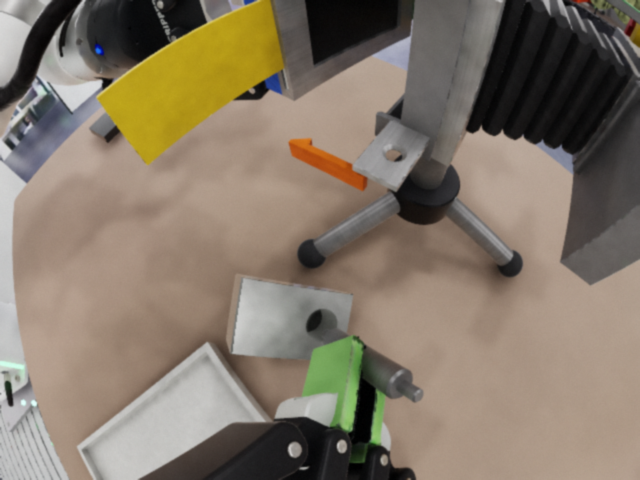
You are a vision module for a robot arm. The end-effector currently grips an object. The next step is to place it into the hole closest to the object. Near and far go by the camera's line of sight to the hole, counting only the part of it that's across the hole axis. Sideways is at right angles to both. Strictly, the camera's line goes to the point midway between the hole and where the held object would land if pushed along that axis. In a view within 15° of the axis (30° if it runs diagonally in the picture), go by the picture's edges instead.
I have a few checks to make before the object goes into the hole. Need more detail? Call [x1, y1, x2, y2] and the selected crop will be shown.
[270, 280, 380, 390]
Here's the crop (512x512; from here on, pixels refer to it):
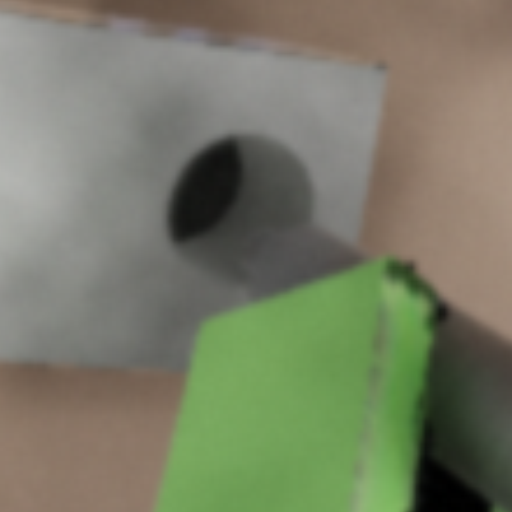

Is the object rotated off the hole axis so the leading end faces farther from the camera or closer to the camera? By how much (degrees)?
Closer, 4.2°

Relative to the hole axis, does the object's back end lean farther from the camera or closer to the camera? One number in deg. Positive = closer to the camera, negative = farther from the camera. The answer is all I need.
-4.2

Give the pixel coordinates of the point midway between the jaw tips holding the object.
[371, 361]

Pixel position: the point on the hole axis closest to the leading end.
[260, 220]

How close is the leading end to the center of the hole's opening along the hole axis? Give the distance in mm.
5 mm

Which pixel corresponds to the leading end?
[258, 247]

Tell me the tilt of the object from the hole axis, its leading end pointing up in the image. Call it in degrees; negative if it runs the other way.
+3.1

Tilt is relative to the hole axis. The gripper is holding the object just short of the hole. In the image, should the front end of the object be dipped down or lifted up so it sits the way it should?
down

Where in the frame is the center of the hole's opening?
[242, 211]

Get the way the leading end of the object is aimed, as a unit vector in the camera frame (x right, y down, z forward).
[-0.42, -0.04, 0.91]

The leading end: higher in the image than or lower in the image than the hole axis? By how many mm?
Lower, 3 mm

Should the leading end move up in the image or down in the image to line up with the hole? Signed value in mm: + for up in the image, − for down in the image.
+3

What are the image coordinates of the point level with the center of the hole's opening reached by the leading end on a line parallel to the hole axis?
[240, 237]
